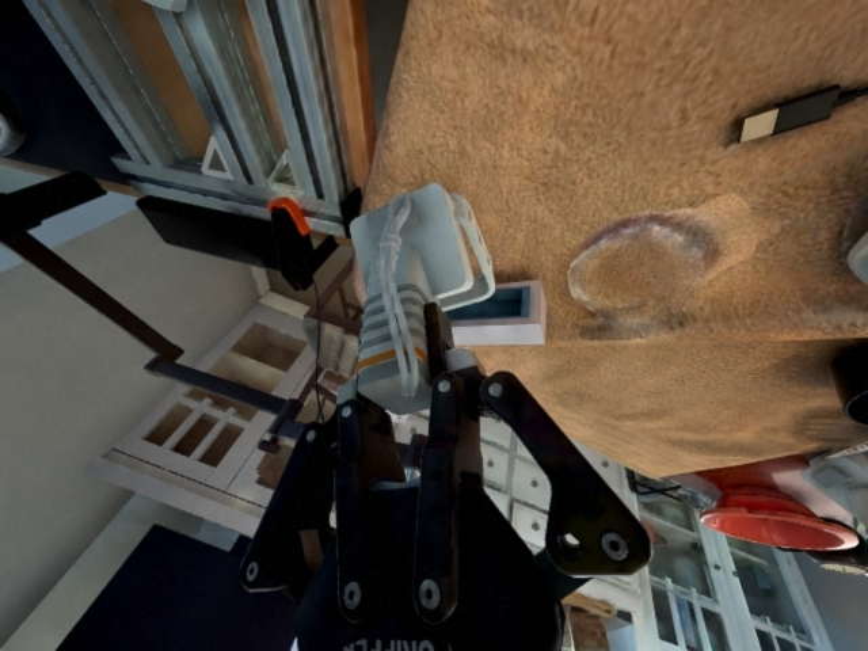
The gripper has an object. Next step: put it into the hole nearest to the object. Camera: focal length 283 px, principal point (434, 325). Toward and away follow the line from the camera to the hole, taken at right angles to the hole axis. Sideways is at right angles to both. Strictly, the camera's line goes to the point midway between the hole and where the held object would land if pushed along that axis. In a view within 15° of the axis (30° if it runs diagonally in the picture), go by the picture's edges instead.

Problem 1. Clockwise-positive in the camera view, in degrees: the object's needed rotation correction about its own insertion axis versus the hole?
13°
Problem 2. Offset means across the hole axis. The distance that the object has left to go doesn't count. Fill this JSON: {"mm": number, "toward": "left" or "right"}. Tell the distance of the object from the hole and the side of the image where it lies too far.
{"mm": 14.6, "toward": "left"}
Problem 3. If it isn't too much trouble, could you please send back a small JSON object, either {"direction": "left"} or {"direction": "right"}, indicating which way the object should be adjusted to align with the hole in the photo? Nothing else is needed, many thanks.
{"direction": "right"}
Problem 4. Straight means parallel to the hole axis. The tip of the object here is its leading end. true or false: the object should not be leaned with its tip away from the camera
false
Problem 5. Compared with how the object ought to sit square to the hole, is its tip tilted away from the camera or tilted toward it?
Toward it
